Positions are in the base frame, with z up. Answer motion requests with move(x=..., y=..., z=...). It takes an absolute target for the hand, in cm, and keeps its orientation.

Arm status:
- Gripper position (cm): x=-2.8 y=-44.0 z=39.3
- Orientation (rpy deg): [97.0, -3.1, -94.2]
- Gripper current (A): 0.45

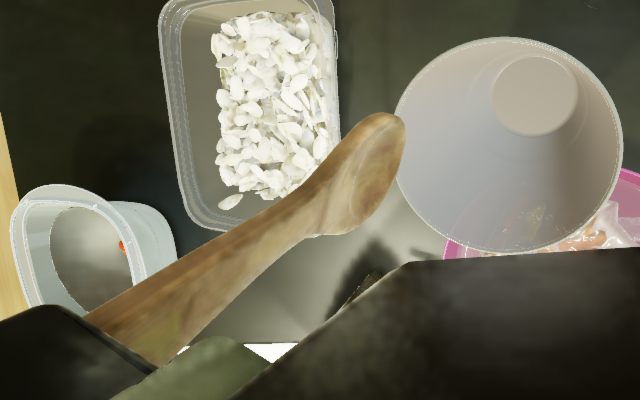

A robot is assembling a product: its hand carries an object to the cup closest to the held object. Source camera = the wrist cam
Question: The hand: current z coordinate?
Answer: 39.3
